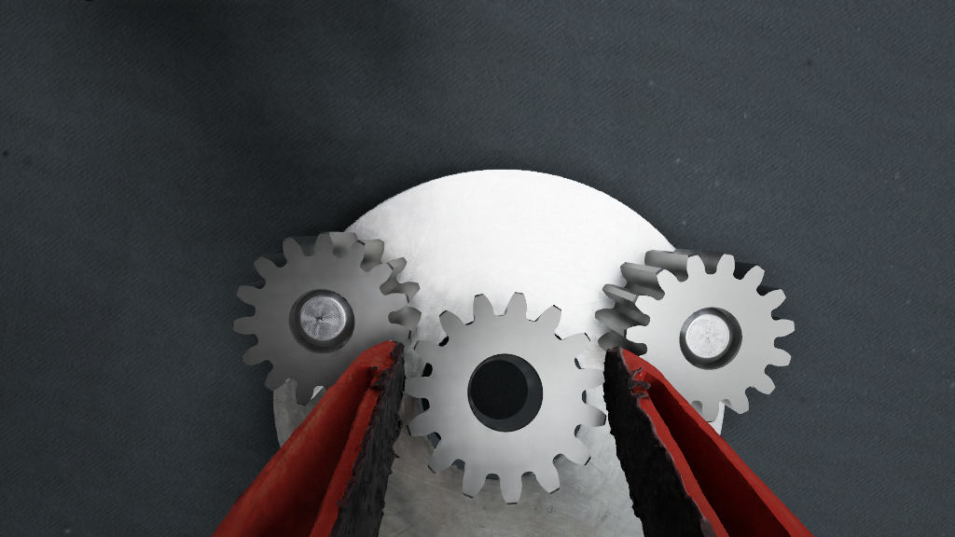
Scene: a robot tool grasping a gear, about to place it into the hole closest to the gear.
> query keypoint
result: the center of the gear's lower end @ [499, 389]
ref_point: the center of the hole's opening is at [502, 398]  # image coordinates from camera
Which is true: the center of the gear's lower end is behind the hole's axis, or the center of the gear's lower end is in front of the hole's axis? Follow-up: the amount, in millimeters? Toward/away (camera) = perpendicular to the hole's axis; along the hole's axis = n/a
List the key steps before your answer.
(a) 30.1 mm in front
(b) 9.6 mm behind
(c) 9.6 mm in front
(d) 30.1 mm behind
Leading end at [499, 389], hole at [502, 398]
Gap along the axis ≈ 17.7 mm
Pushed straight in, it lands at [494, 368]
Its miss has a component of 31.0 px toward the viewer
Scale that way ≈ 3.23 px/mm
Offset = 31.0 / 3.23 = 9.6 mm
=> c
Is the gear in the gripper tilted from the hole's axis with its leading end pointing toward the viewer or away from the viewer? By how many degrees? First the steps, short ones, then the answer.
If it were straight, the gear would be seen about 20° from end-on
It's seen about 3° from end-on
Its tail end leans 20 - 3 = 17° toward the viewer, so its leading end points away from the viewer
=> Away, 17°
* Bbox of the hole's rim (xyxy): [418, 316, 585, 478]
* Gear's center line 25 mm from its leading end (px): [505, 392]
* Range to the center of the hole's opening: 14.1 cm
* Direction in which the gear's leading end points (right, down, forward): [0.00, 0.24, 0.97]
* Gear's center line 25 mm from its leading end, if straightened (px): [508, 431]
